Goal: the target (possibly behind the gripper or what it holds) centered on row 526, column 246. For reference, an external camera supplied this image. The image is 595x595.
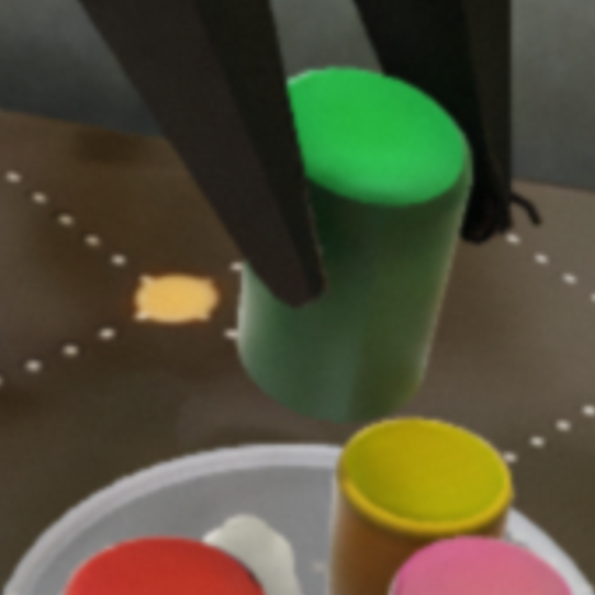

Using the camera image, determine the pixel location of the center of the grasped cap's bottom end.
(332, 350)
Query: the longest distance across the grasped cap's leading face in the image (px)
191 px
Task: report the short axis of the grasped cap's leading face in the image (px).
135 px
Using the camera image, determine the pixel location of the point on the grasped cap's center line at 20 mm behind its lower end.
(363, 171)
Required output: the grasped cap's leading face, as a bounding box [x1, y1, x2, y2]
[237, 282, 424, 422]
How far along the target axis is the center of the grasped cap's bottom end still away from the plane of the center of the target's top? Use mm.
17 mm
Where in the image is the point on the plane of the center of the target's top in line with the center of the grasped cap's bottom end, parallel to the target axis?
(324, 494)
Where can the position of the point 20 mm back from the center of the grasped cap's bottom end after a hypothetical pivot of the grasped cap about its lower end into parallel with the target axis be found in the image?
(345, 139)
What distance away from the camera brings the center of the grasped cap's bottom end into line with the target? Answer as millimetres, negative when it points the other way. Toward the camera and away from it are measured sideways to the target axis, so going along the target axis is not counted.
-5
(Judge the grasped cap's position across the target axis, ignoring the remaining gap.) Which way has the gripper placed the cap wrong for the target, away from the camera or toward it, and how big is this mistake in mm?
Away from the camera, 5 mm.
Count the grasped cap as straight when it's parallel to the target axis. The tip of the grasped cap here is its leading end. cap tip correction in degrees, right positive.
4.1
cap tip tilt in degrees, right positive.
-4.1
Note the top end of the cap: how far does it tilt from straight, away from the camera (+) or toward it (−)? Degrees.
-10.9°
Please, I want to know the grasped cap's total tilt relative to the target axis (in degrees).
11.6°
